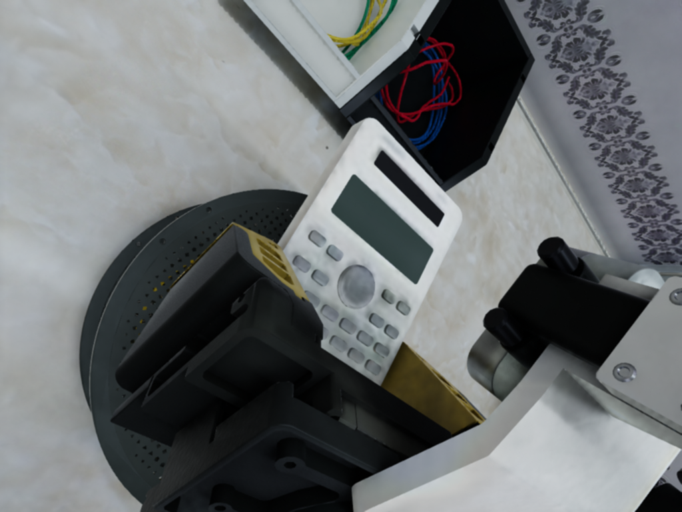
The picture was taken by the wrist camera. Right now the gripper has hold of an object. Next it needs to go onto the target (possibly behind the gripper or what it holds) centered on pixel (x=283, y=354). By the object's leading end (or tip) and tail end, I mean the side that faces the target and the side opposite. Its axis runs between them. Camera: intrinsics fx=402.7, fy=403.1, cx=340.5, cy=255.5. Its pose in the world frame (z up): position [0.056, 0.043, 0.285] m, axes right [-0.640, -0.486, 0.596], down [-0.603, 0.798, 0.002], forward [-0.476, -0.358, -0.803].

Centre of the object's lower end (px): [333, 300]
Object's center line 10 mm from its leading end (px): [345, 301]
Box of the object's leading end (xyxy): [151, 118, 450, 500]
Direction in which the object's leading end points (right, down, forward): [-0.52, 0.02, 0.85]
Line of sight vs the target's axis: 31 degrees
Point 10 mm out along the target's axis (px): [291, 357]
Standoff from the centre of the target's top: 62.4 mm
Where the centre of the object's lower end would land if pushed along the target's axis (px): [273, 290]
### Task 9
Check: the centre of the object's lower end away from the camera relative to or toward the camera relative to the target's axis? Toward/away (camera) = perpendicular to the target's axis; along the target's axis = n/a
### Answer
Toward
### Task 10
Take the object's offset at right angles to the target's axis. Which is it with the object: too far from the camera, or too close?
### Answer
Too close to the camera, 19.7 mm.
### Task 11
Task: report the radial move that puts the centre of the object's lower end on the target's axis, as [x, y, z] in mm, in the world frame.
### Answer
[-29.1, 26.9, 0.0]
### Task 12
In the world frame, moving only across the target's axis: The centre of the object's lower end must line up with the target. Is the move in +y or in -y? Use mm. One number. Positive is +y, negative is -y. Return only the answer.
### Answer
26.9
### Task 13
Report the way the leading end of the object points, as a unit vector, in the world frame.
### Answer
[-0.09, -0.03, -1.00]
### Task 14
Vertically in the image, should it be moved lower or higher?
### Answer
Lower
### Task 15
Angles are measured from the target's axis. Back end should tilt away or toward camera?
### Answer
away
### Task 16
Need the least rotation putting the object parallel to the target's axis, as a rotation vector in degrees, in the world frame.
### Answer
[2, -5, 0]
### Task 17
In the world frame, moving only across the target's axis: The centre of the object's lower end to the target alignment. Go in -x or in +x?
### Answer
-x
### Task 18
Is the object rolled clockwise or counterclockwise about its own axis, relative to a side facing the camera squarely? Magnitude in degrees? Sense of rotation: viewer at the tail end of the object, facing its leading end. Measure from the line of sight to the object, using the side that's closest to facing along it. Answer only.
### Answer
Clockwise, 25 degrees
